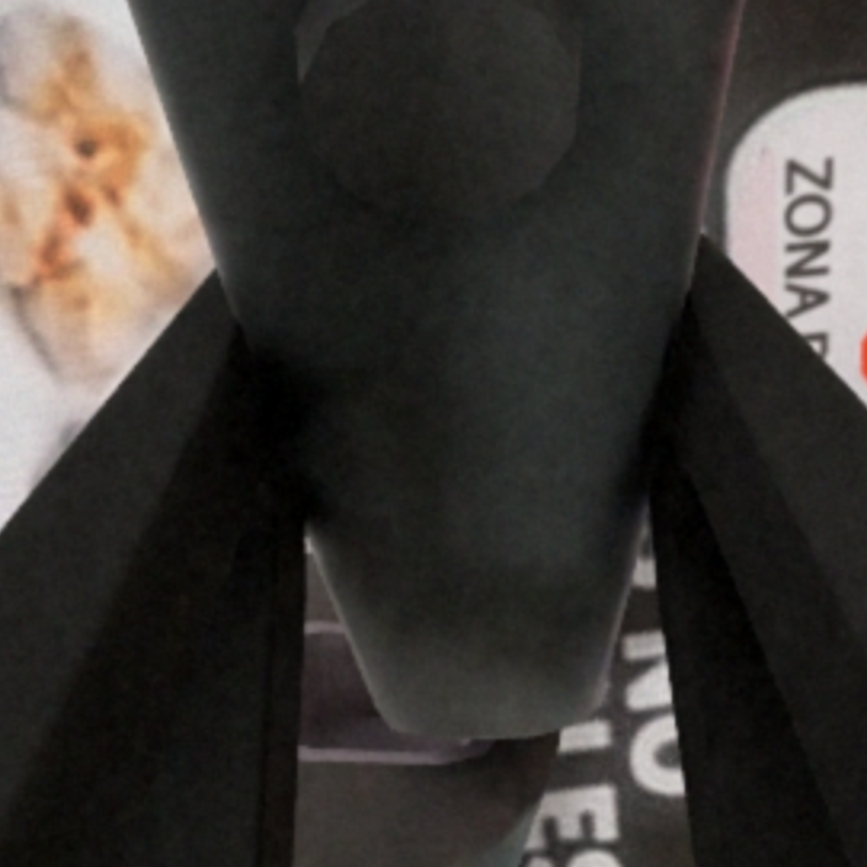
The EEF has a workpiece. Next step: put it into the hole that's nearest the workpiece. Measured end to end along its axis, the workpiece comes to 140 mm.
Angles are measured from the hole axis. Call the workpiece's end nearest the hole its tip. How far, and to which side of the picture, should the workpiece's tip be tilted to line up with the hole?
7.4° to the left
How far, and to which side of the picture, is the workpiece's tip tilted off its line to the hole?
7.4° to the right
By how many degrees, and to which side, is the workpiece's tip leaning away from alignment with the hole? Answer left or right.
7.4 degrees, right
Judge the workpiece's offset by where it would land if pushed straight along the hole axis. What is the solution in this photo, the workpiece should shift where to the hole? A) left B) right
A
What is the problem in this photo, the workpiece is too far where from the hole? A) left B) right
B
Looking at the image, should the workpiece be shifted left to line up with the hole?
Yes
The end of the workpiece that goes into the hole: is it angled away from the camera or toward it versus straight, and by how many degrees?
Away from the camera, 10.4°
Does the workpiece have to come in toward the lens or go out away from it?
out
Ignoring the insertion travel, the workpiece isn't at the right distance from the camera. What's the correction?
Move it farther from the camera.
